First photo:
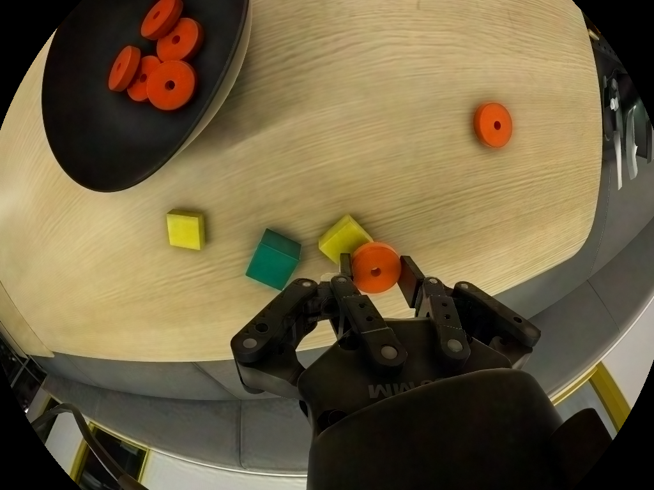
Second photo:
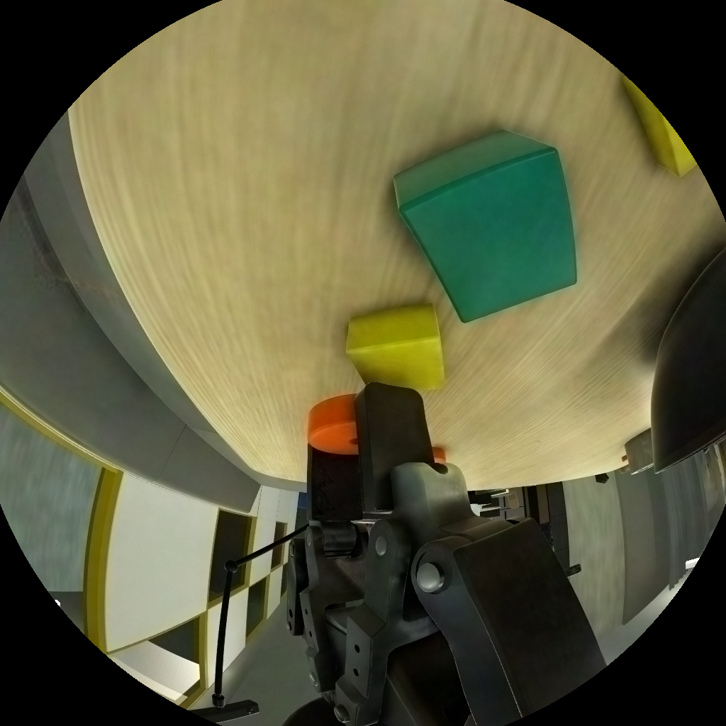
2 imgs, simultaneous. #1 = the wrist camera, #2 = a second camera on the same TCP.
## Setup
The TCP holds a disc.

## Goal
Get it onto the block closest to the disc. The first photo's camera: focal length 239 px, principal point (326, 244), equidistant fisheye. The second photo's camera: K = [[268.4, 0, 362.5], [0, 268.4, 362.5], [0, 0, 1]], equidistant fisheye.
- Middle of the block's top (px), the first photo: (347, 248)
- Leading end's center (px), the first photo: (373, 265)
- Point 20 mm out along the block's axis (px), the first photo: (351, 263)
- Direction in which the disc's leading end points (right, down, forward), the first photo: [0.01, -0.37, 0.93]
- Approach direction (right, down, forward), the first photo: [-0.03, -0.48, 0.88]
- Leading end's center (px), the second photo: (357, 415)
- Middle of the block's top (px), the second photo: (400, 372)
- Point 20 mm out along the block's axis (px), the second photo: (401, 424)
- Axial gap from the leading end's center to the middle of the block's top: 11.6 mm
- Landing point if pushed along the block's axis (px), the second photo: (359, 388)
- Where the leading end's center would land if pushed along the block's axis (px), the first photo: (370, 256)

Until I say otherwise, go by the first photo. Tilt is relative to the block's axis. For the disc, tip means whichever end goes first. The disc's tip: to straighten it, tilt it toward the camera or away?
Toward, by 7°.

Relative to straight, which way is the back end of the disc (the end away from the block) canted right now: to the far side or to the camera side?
Camera side

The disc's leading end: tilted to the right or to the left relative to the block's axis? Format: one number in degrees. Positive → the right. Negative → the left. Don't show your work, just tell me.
0

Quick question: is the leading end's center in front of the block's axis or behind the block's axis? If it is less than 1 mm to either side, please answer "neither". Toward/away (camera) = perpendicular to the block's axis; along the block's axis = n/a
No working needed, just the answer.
Behind

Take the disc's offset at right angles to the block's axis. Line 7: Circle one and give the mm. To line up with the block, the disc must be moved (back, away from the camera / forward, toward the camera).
Forward, toward the camera, 12.8 mm
